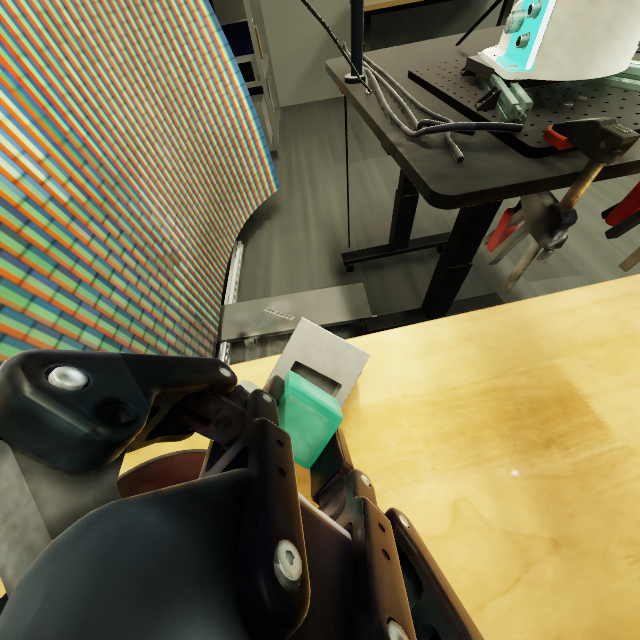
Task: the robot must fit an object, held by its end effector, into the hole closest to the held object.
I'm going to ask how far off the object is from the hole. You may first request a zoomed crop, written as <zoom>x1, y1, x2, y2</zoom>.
<zoom>200, 330, 340, 470</zoom>
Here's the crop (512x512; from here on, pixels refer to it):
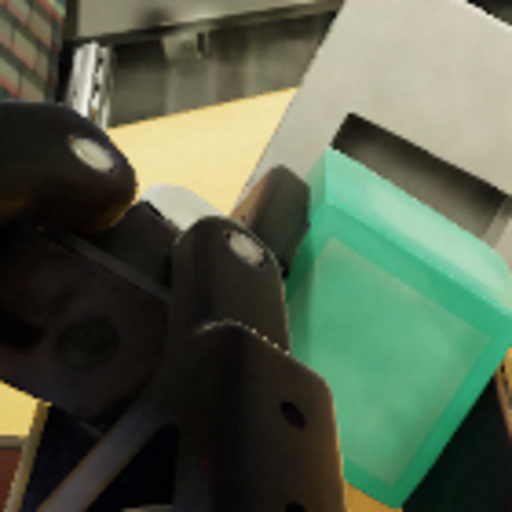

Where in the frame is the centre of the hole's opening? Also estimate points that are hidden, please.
(391, 234)

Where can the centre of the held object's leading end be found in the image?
(361, 282)

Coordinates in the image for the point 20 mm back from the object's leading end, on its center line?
(356, 338)

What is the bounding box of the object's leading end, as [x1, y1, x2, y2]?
[214, 140, 505, 421]

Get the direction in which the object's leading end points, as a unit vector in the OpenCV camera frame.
[-0.05, -0.05, 1.00]

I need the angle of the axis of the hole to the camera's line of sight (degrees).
17 degrees

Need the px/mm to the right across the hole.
5.0

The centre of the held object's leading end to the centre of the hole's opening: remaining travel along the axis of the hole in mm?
32 mm

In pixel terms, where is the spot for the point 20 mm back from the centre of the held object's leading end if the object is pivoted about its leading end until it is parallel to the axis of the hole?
(352, 332)

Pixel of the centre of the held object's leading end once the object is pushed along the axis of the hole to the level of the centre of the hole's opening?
(370, 225)

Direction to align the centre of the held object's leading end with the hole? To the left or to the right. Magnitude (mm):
Right, 4 mm

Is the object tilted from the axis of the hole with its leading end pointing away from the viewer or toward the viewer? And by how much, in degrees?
Toward, 3 degrees

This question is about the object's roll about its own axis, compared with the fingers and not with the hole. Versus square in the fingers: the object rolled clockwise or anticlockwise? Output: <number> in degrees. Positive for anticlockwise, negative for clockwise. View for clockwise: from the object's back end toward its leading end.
+8

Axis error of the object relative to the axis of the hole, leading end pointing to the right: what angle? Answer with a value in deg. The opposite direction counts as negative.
-2

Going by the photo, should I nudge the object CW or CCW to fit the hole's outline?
Nudge it 6° CCW.

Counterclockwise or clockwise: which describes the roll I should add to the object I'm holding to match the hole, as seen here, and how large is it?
Counterclockwise, 6°.
